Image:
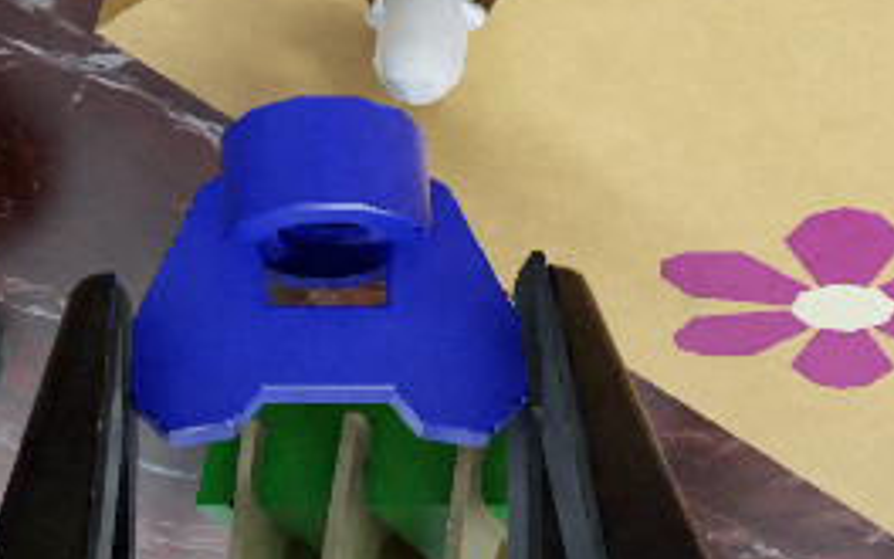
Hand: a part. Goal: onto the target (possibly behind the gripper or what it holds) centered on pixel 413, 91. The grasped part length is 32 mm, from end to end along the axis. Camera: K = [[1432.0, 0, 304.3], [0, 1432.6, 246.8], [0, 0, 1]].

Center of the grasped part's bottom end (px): (322, 142)
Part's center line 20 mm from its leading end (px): (326, 323)
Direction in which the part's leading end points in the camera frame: [-0.01, -0.92, 0.40]
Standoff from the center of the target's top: 0.56 cm
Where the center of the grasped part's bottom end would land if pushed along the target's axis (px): (331, 98)
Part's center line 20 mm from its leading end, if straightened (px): (290, 313)
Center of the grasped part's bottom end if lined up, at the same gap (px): (406, 136)
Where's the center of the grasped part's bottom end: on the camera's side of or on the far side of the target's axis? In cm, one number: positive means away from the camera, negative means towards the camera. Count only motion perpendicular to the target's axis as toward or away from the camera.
0.38
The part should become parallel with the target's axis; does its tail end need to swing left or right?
Left
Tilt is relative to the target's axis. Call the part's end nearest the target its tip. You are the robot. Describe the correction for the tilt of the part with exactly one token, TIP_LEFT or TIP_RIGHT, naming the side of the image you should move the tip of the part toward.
TIP_RIGHT
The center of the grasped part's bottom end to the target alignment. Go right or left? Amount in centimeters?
0.84 cm right
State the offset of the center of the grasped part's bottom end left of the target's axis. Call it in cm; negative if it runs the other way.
0.84
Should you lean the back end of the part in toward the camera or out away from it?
toward
